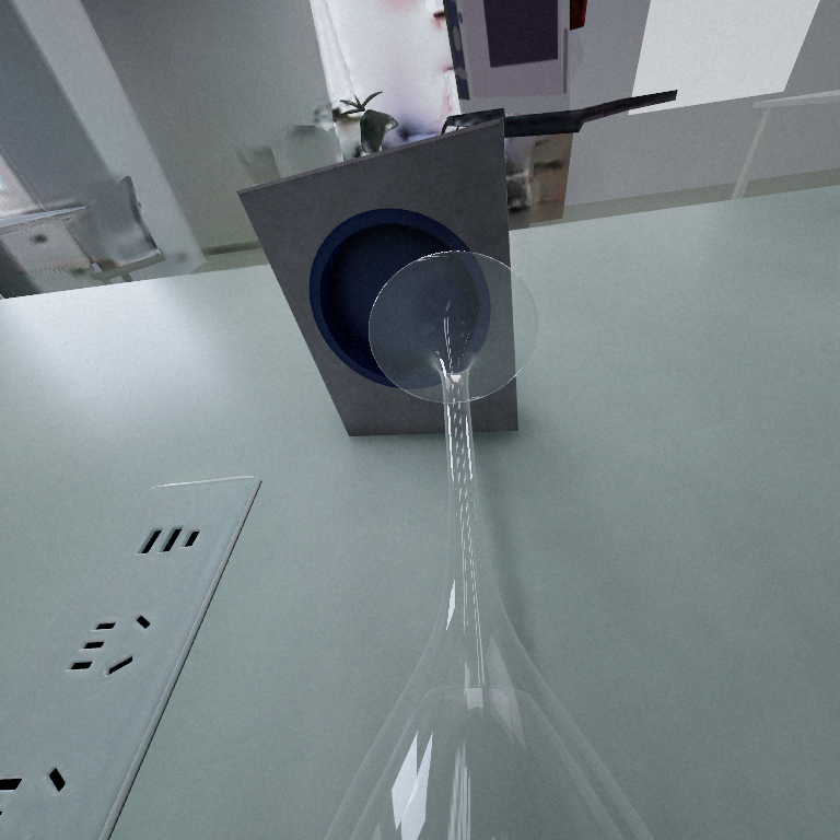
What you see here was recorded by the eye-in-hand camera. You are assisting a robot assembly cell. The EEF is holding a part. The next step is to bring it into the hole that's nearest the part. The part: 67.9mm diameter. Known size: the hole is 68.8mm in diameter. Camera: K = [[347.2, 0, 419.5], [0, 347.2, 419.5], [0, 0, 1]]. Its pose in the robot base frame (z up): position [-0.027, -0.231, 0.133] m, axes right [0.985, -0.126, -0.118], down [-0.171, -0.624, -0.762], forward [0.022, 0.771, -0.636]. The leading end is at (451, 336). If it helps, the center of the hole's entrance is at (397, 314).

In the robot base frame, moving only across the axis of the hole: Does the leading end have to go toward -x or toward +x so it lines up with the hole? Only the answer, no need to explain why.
-x
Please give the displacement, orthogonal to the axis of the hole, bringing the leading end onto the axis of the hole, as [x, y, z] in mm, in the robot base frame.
[-22.6, 7.3, 7.5]
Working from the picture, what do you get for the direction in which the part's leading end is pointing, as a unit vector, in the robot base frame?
[0.17, 0.98, 0.08]
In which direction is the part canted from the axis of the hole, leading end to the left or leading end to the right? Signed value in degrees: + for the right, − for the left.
-9.3
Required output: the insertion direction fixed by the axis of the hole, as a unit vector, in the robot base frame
[0.31, 0.95, 0.00]
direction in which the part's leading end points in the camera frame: [0.03, -0.70, 0.71]
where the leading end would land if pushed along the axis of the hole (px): (453, 328)
